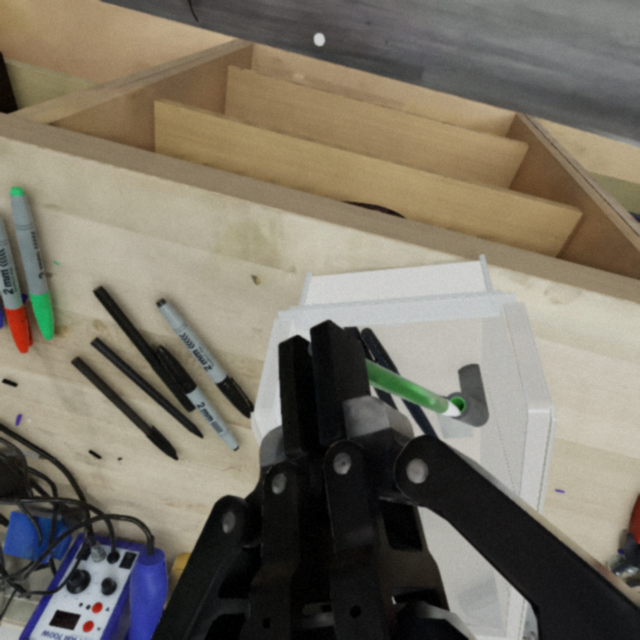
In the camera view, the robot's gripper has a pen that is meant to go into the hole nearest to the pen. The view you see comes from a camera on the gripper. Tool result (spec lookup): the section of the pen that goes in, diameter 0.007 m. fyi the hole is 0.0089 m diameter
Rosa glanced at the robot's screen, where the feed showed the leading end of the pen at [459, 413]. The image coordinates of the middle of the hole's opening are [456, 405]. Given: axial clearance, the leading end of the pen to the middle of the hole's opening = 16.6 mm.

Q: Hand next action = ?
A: Shift the pen 4.0 mm toward the top of the picture and 9.6 mm further from the camera. Then push it straight in.
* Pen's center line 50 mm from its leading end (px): [427, 399]
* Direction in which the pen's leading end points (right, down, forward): [0.55, 0.30, 0.78]
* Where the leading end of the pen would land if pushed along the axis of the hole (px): [468, 417]
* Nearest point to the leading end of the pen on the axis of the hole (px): [447, 400]
